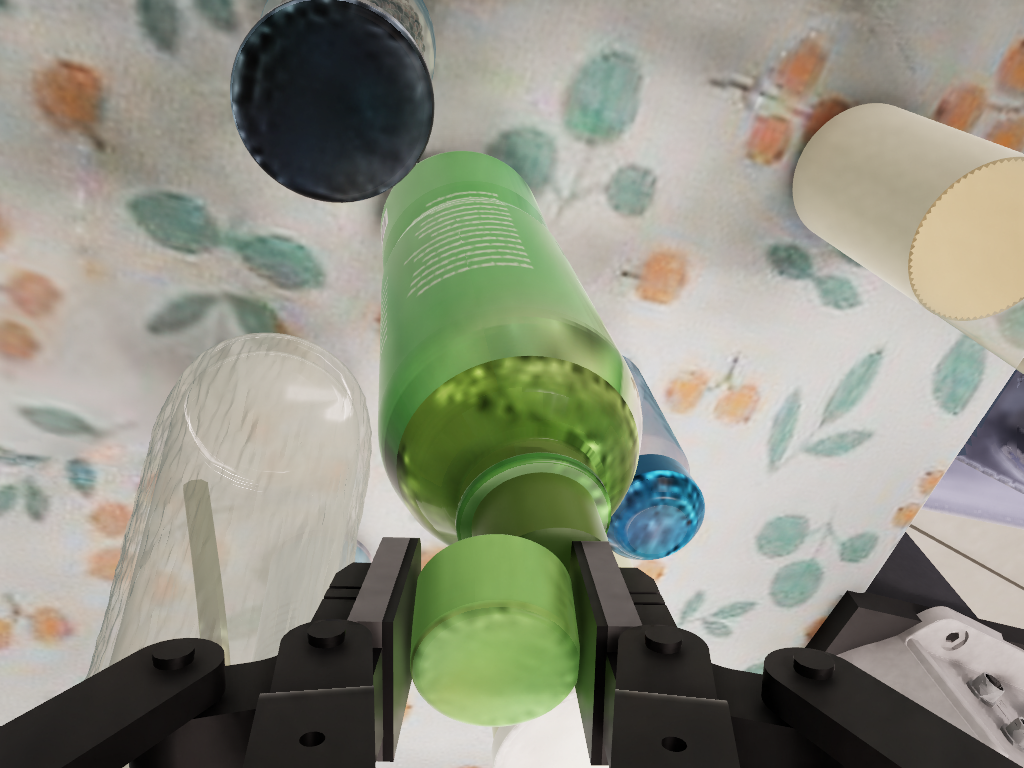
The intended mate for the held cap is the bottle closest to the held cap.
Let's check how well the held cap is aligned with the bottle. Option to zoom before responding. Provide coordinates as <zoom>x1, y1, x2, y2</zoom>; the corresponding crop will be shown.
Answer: <zoom>300, 378, 690, 768</zoom>
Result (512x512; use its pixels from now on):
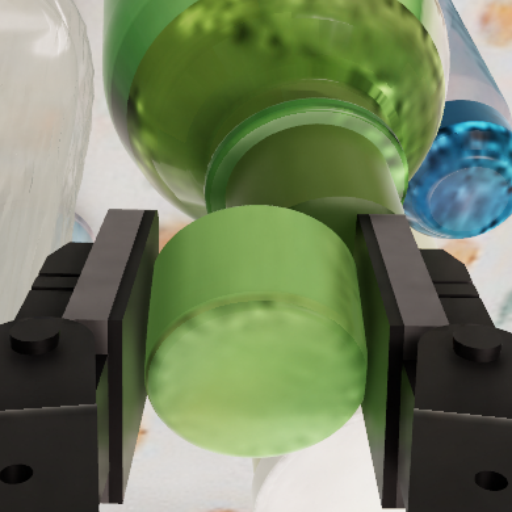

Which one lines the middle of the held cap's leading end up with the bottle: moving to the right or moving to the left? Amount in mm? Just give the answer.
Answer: 11 mm right

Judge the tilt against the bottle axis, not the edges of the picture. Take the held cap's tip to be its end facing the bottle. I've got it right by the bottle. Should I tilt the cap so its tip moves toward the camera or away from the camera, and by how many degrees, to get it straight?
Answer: Tip toward the camera, 2.1°

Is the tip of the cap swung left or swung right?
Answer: It's swung right.

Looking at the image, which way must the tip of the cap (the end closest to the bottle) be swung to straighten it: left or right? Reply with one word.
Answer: left
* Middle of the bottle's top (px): (327, 268)
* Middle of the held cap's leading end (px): (254, 286)
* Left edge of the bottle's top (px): (237, 287)
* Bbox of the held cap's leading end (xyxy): [149, 204, 357, 361]
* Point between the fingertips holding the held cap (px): (256, 295)
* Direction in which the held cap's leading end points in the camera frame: [-0.04, -0.48, 0.88]
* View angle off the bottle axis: 44.3 degrees
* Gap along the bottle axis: 2 mm
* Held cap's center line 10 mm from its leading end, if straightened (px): (262, 339)
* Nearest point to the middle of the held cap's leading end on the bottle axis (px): (329, 277)
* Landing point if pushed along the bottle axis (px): (252, 277)
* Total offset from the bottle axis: 11 mm
